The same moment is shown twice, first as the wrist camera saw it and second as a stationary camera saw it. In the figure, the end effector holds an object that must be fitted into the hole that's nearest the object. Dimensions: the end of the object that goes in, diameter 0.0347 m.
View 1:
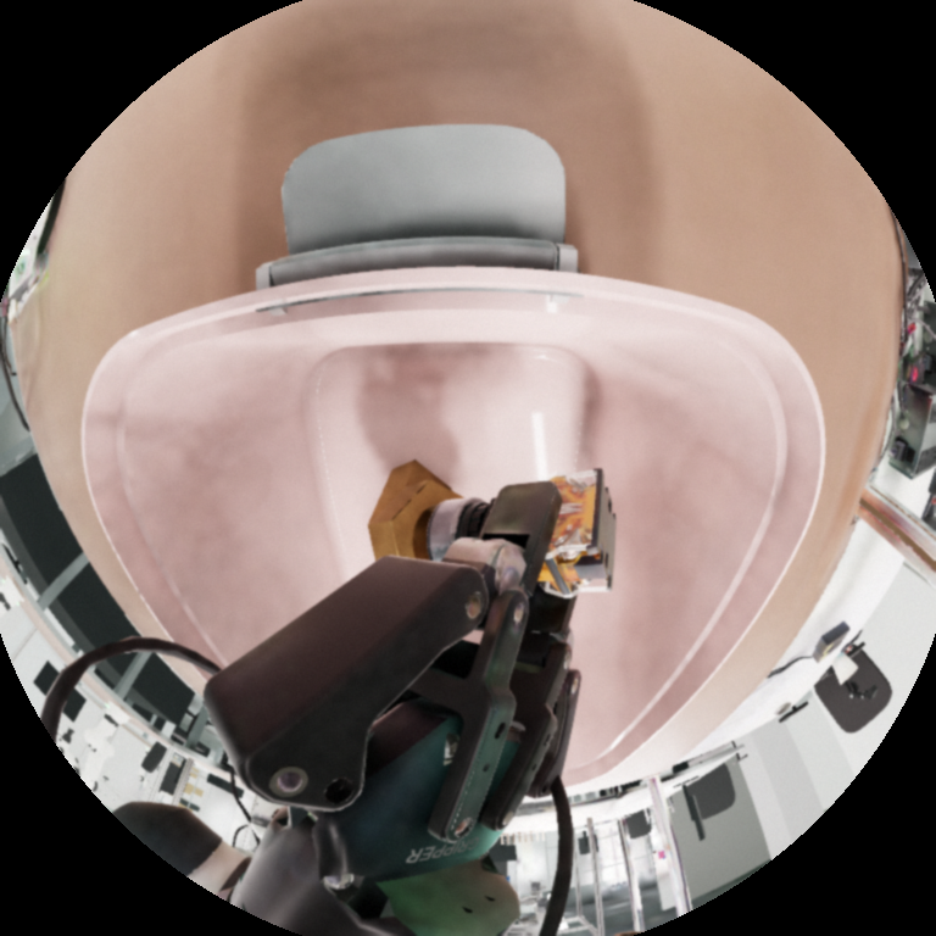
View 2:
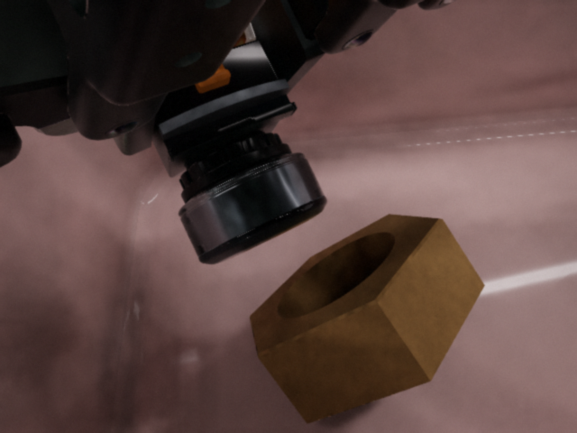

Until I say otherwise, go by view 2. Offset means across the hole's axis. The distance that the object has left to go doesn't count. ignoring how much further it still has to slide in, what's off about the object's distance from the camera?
it's too close
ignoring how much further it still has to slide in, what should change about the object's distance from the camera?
make it farther
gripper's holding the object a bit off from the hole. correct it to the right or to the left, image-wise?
to the right
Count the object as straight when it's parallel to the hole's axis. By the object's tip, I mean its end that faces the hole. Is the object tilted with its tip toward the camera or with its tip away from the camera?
It's tilted 8° with its tip toward the camera.
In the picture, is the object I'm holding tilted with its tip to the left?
Yes
